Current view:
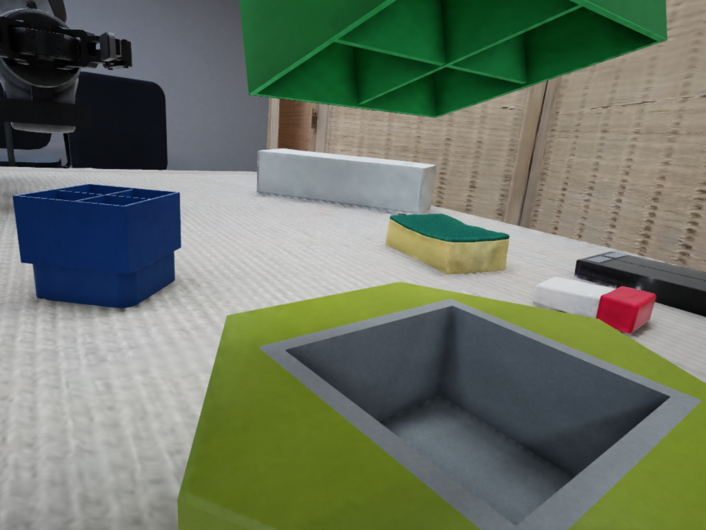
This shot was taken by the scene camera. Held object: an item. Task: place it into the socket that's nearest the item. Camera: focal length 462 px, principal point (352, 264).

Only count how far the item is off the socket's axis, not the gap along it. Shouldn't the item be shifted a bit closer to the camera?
Yes
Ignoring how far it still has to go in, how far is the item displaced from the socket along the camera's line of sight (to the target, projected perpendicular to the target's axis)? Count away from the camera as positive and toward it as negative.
+3 mm
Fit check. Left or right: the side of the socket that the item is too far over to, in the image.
Left
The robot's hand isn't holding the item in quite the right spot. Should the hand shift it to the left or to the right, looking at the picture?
It should shift it to the right.
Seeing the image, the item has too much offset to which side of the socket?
The left
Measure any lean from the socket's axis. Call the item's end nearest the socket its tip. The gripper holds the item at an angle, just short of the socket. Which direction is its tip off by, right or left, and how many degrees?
Right, 12 degrees
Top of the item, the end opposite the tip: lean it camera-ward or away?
Camera-ward
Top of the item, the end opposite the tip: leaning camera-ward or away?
Away
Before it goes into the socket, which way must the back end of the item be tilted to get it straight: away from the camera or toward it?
The back end must be tilted 10° toward the camera.
